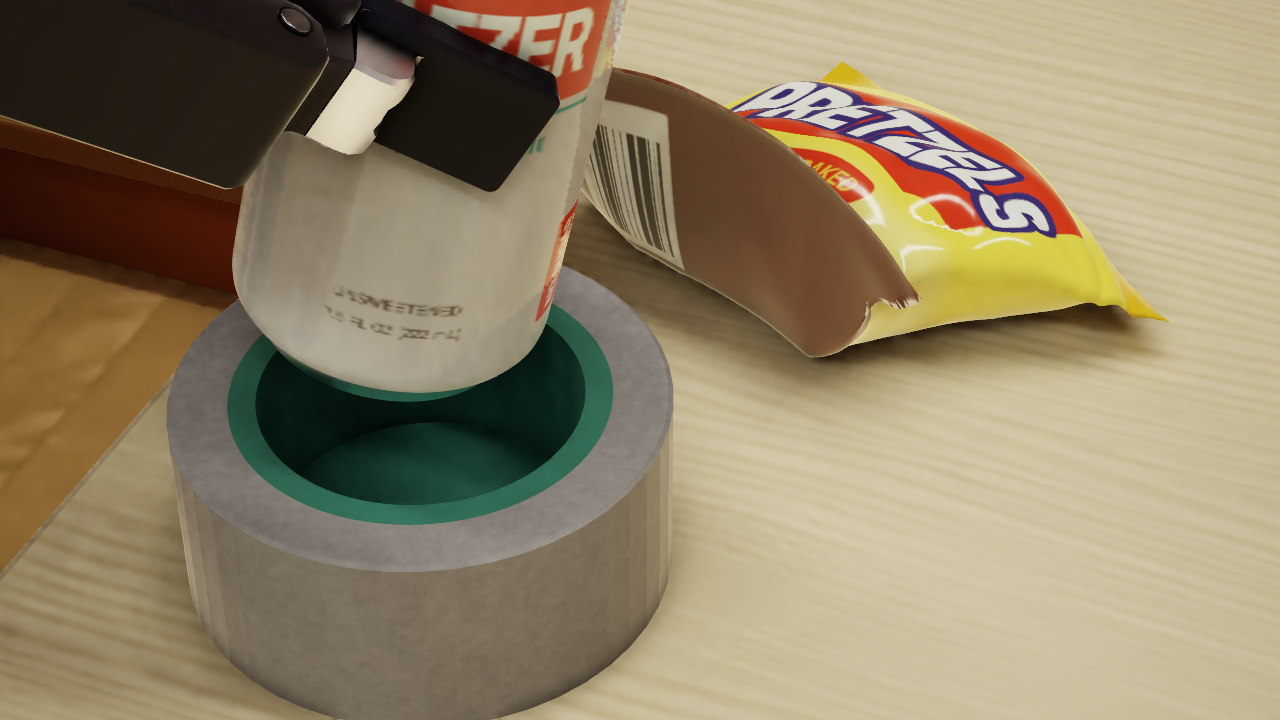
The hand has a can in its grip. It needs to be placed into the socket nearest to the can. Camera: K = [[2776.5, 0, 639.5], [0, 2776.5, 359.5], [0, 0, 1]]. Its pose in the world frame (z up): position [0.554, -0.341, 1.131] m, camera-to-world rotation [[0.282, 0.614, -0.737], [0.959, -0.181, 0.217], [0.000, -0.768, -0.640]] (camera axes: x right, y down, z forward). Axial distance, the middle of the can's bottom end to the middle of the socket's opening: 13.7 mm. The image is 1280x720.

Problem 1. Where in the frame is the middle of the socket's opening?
x=420, y=393
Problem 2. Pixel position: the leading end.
x=383, y=320
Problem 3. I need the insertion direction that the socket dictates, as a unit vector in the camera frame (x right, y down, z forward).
[0.00, 0.77, 0.64]
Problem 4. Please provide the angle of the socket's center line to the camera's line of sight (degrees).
50 degrees
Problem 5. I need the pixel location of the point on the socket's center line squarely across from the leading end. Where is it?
x=417, y=335
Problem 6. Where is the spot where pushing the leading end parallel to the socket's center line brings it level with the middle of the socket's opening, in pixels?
x=388, y=377
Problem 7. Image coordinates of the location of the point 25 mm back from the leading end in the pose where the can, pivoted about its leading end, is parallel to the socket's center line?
x=375, y=210
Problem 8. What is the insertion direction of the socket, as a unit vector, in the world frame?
[0.00, 0.00, -1.00]
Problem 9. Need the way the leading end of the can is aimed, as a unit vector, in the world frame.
[-0.05, -0.21, -0.98]
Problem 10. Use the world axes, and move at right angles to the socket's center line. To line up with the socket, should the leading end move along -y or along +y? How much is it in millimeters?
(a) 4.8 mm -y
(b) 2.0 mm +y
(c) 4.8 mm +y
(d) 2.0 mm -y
c
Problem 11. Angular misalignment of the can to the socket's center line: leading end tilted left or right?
Left
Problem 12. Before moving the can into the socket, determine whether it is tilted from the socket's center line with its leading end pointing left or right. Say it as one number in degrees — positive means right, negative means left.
-13
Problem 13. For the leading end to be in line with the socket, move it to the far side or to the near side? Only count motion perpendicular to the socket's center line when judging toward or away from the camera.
Near side
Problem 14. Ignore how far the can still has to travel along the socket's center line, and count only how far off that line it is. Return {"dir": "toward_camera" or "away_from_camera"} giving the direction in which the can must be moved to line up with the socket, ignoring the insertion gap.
{"dir": "toward_camera"}
